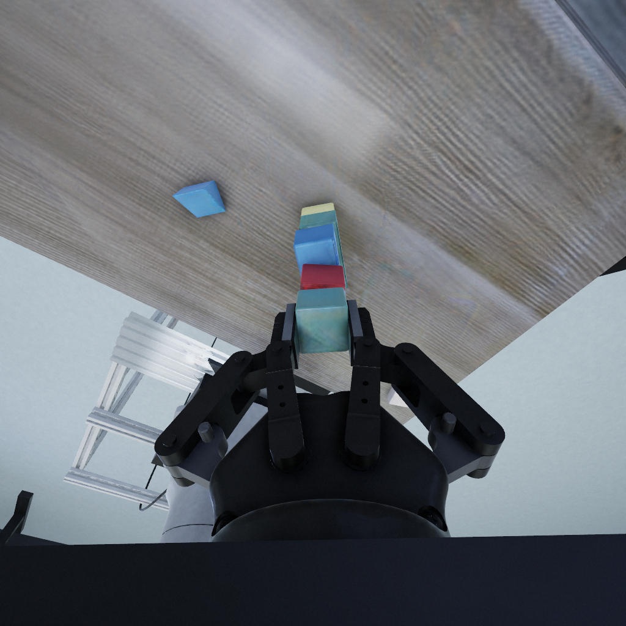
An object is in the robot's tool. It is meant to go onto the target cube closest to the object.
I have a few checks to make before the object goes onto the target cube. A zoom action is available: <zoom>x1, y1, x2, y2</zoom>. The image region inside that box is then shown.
<zoom>280, 270, 380, 370</zoom>
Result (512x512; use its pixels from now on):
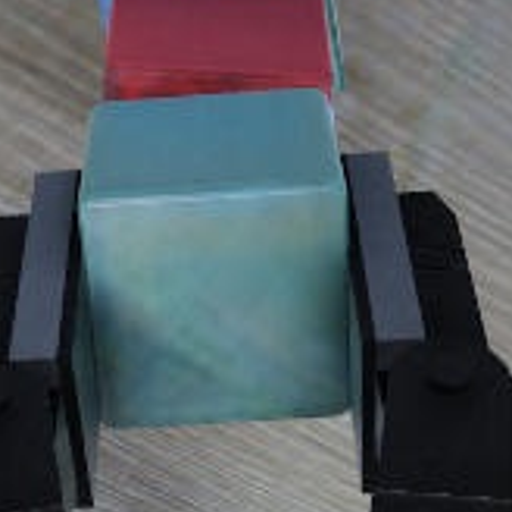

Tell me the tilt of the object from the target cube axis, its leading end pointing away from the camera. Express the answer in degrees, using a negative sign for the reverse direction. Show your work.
If it were straight, the object would be seen about 34° from end-on
It's seen about 25° from end-on
Its rear end leans 34 - 25 = 9° closer to the camera, so its leading end points farther from the camera
Answer: 9

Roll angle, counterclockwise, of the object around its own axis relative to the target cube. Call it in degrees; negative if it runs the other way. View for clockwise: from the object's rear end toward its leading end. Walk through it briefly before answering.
Across its leading end, its midline runs from [99, 209] to [329, 196]
Matched to the target cube, that would run from [99, 196] to [328, 209]
So it's rolled about 7° counterclockwise
Answer: 7

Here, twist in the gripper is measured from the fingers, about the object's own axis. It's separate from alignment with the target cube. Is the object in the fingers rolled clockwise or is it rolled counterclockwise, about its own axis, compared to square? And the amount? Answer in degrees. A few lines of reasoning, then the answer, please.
Across its leading end, its midline runs from [99, 209] to [329, 196]
Square in the fingers, that would run from [99, 209] to [329, 196]
So it's rolled about 0°
Answer: 0°
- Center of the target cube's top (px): [211, 168]
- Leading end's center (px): [214, 203]
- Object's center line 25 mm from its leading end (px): [215, 298]
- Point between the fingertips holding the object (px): [217, 253]
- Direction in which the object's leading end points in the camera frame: [0.02, -0.44, 0.90]
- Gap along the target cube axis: 7.8 mm
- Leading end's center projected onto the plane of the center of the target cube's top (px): [214, 170]
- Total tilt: 8°
